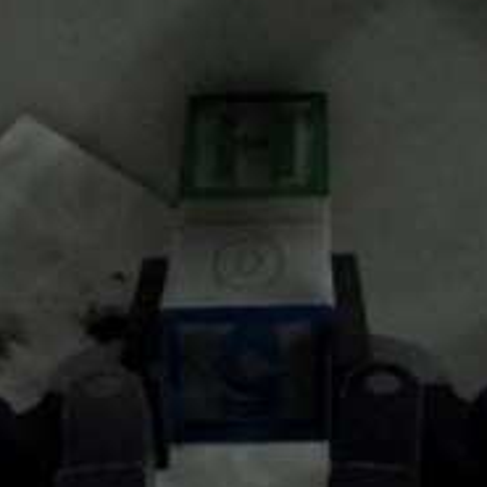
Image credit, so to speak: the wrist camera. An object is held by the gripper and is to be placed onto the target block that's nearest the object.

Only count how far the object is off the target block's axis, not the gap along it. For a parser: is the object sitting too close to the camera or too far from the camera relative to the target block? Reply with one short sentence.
It is too far from the camera.

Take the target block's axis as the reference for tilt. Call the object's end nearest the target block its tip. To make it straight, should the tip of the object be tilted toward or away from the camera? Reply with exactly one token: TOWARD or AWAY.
TOWARD

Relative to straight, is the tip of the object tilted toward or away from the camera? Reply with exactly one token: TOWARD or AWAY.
AWAY

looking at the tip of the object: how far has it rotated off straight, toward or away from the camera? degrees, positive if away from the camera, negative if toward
+21.9°
